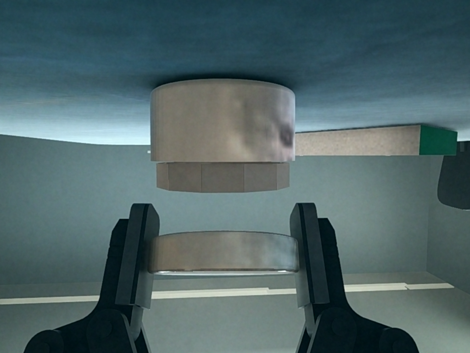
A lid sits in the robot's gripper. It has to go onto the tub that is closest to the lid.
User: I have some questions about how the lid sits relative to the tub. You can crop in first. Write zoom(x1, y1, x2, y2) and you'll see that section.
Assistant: zoom(110, 90, 370, 350)
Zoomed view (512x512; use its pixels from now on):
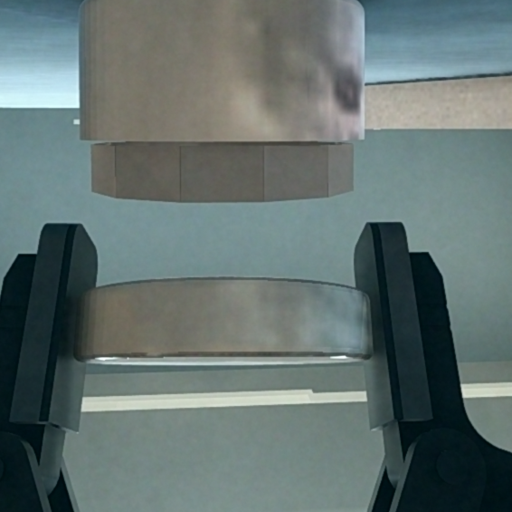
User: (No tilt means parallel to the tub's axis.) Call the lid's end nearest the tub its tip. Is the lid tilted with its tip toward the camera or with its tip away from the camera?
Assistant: It's tilted 22.4° with its tip away from the camera.
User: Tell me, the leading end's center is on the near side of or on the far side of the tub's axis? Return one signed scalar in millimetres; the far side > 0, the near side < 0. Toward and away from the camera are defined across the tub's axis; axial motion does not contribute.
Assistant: -1
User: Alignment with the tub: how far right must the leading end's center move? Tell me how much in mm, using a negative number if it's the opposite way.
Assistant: 0
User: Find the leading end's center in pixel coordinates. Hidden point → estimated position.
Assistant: x=224, y=297
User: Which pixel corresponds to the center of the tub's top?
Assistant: x=223, y=188
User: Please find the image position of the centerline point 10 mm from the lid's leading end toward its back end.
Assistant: x=224, y=348
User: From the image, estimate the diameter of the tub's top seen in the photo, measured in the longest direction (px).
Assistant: 260 px
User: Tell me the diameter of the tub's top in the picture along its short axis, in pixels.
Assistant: 25 px
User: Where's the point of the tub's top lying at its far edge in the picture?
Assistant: x=223, y=178
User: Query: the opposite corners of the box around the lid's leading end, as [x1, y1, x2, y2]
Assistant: [77, 274, 368, 312]
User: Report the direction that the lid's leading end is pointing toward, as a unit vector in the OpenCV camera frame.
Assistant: [-0.01, -0.95, 0.32]
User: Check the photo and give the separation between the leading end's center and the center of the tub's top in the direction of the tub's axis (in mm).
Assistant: 22 mm
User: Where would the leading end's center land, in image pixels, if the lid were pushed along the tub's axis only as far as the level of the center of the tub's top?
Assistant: x=224, y=188
